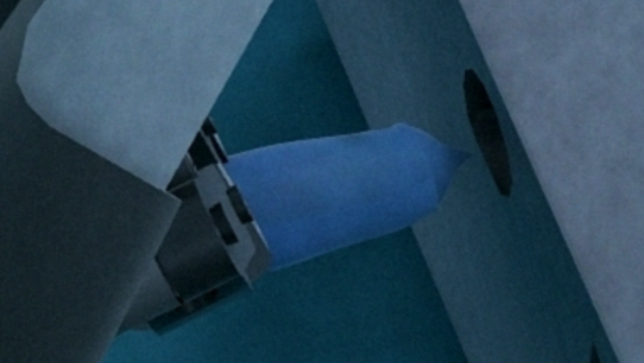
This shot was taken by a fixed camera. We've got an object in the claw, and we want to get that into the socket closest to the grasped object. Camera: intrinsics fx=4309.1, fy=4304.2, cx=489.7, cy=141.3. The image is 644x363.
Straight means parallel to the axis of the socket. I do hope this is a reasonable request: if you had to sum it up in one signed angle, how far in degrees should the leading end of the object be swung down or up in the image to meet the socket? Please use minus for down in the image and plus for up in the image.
+2°
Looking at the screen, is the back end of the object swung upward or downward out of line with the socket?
upward
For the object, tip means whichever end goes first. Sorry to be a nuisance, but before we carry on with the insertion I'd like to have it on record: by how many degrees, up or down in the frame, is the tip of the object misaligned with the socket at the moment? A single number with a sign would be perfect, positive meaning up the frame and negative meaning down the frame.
-2°
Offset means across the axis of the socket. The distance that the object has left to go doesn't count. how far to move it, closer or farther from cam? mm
closer, 2.0 mm
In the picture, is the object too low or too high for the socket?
It's too low in the picture.
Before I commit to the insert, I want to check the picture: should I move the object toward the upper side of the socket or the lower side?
Move it toward the upper side in the picture.
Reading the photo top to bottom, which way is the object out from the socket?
Toward the bottom
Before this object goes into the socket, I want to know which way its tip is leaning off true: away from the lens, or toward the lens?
Away from the lens
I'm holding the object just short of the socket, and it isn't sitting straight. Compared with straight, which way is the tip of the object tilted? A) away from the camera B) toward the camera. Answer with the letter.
A
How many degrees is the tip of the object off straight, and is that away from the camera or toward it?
2°, away from the camera
